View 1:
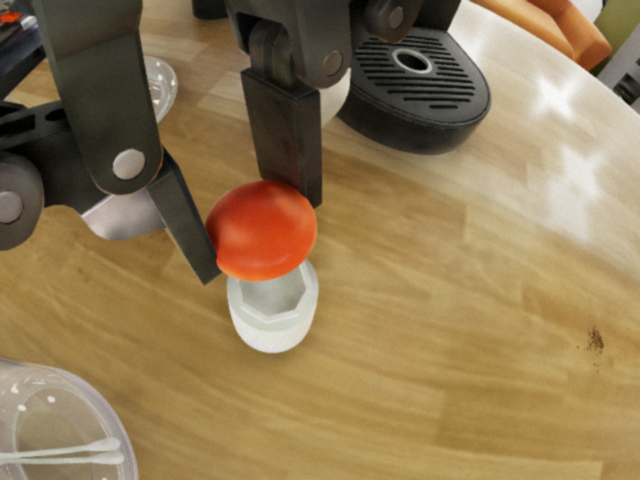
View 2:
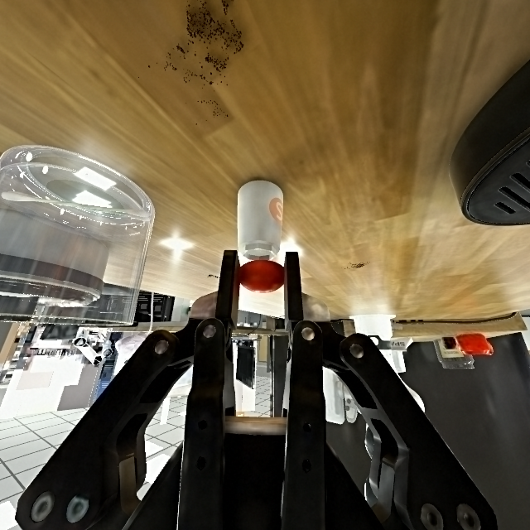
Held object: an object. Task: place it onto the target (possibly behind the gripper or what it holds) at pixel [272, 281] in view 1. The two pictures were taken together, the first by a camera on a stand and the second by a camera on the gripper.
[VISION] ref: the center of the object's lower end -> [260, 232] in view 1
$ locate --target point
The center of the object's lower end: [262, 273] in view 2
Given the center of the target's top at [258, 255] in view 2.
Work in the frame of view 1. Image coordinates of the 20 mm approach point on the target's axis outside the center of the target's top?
[273, 257]

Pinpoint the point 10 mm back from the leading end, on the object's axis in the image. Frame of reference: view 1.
[254, 207]

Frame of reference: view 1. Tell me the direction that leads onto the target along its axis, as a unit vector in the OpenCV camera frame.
[-0.14, 0.41, 0.90]

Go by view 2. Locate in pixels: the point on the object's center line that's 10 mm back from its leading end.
[261, 287]

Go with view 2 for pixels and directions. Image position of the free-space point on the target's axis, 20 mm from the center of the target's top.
[258, 284]

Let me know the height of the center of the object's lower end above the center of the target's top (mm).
15.1

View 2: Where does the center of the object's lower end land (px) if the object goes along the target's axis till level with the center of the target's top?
[262, 250]

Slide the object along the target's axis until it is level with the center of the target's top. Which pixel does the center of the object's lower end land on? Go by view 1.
[262, 254]

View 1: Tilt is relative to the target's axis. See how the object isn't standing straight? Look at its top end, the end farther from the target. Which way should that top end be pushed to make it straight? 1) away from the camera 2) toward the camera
2

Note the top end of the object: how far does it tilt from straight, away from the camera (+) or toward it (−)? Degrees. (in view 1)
11.9°

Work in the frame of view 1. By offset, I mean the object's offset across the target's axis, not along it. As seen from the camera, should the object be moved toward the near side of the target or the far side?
near

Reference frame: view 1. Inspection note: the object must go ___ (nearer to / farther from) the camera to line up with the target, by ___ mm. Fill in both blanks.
Nearer to, 8.8 mm

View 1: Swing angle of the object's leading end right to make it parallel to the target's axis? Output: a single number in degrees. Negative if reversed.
-8.1

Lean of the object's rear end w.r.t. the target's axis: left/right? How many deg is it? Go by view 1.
8.1° left
